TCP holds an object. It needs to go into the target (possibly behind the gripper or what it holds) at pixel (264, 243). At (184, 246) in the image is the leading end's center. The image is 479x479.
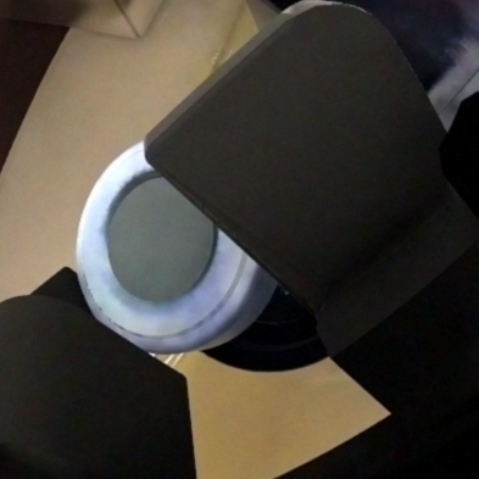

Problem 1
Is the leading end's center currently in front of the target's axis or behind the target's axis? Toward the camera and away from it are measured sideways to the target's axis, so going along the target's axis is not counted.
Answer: Behind
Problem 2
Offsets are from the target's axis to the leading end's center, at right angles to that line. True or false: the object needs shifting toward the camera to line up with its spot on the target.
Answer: True
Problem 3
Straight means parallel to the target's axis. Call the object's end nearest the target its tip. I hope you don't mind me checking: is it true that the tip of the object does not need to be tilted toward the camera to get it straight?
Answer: Yes
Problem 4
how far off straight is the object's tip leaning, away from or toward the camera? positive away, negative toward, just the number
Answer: -9.3°
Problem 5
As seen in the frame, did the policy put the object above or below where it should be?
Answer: Below
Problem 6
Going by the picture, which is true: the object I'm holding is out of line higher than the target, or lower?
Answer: lower
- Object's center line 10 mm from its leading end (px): (165, 240)
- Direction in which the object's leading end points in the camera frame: [0.51, 0.23, 0.83]
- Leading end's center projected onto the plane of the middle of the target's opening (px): (191, 247)
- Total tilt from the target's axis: 9.3 degrees
